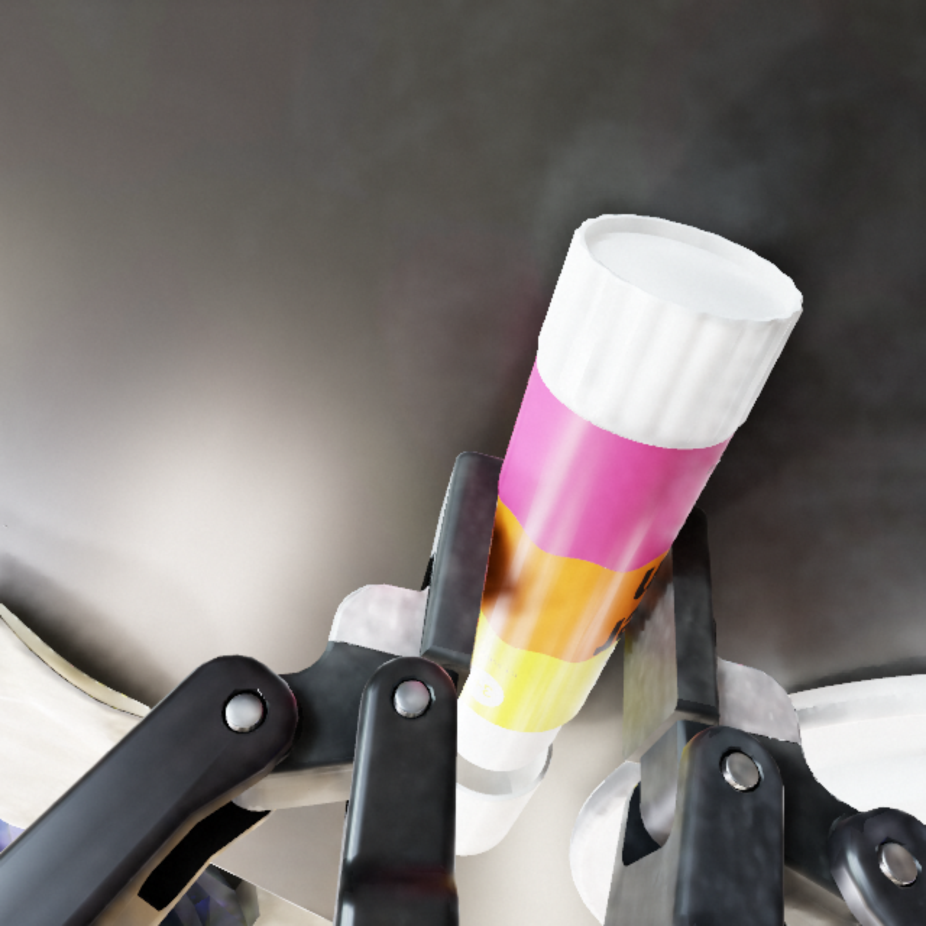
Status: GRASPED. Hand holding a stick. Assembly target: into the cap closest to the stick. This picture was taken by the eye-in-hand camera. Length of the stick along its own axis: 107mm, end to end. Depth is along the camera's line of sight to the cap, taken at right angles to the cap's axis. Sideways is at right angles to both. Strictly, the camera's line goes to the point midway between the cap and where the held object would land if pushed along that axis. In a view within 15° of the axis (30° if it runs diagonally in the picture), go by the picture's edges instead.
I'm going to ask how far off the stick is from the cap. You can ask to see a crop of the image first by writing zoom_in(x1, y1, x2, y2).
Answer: zoom_in(350, 370, 880, 900)
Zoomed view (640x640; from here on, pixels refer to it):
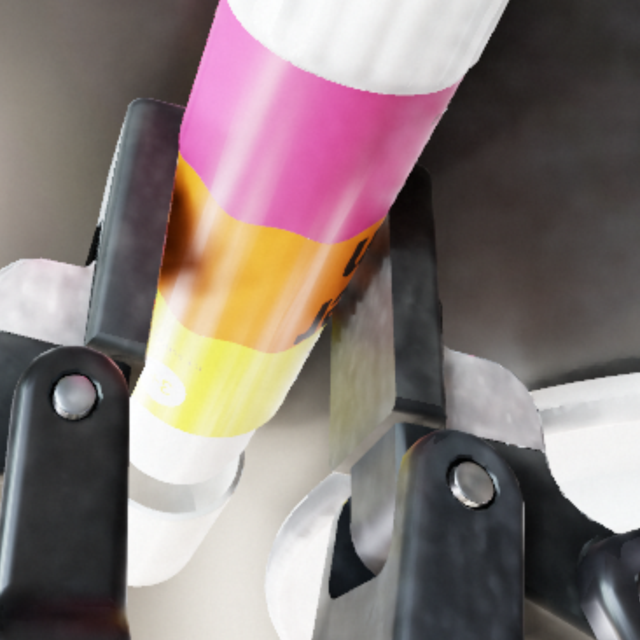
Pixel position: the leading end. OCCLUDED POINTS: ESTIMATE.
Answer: (173, 421)
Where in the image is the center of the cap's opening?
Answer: (166, 437)
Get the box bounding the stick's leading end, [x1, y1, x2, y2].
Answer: [108, 364, 237, 486]
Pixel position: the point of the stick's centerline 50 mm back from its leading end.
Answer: (252, 236)
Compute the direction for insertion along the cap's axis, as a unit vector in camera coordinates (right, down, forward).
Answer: [-0.23, 0.74, 0.63]
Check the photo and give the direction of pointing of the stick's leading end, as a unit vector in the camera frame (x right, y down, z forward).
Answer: [-0.20, 0.76, 0.62]
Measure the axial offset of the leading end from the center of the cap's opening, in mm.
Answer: 6 mm
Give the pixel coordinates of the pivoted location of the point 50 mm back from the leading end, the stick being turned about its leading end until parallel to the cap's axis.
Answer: (262, 241)
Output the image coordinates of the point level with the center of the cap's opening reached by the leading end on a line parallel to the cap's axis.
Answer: (166, 437)
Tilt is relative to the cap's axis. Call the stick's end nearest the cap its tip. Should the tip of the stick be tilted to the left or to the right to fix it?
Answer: The tip should be tilted to the left.
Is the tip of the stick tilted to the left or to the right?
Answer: The tip is tilted to the right.
